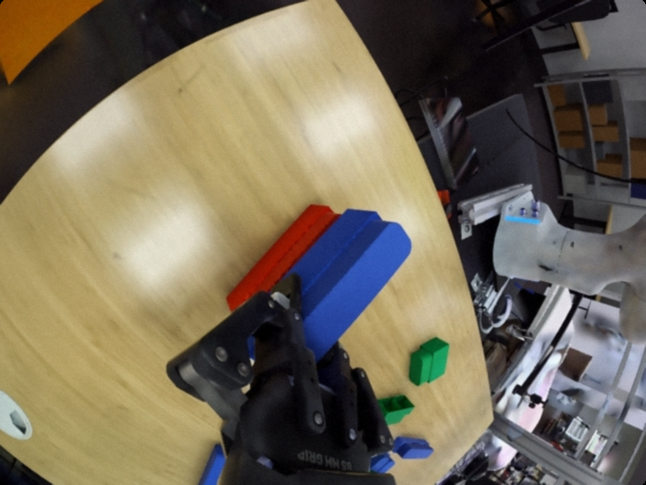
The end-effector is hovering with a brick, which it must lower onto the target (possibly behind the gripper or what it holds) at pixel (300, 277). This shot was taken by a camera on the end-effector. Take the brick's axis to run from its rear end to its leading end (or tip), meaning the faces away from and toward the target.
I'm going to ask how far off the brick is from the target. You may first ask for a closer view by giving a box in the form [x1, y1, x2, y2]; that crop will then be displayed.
[180, 140, 390, 350]
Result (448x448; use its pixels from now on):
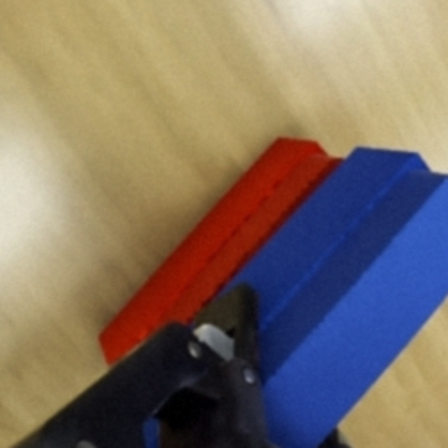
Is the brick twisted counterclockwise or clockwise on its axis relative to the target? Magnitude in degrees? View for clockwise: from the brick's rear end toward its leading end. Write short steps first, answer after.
Across its leading end, its midline runs from (150, 425) to (381, 175)
Matched to the target, that would run from (153, 428) to (378, 172)
So it's rolled about 1° clockwise
So: 1° clockwise
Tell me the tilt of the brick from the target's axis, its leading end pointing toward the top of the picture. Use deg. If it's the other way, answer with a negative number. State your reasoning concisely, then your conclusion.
Leading end at (268, 299)
50 mm back along its center line: (333, 347)
If it were straight, that would be at (336, 348)
The difference has a component of 2.4 px toward the top of the picture
At about 3.19 px/mm, that's 2.4 / 3.19 = 0.8 mm
Its rear end leans asin(0.8 / 50) = 1° that way, so its leading end points toward the bottom of the picture
So: -1
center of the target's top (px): (257, 292)
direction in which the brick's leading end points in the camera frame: [-0.42, -0.15, 0.89]
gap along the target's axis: 10.9 mm
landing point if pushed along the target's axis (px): (256, 290)
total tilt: 1°
